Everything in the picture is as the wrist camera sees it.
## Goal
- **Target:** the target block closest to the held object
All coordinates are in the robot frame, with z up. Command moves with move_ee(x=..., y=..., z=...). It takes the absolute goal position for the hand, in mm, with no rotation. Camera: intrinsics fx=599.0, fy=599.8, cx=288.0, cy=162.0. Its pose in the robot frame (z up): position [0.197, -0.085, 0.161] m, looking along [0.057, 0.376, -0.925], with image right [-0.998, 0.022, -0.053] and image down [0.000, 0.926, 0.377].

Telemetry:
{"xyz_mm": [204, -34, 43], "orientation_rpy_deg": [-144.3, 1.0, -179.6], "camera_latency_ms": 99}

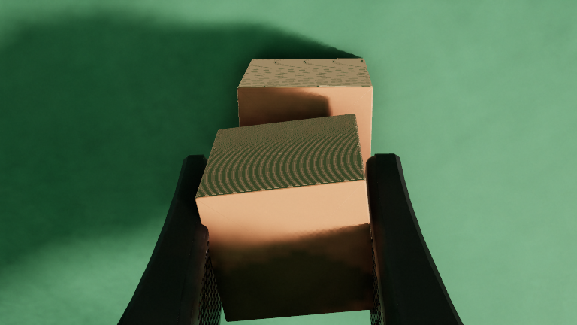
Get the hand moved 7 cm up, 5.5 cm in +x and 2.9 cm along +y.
move_ee(x=259, y=-5, z=113)
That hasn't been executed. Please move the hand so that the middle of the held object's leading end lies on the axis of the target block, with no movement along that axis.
move_ee(x=202, y=-40, z=43)
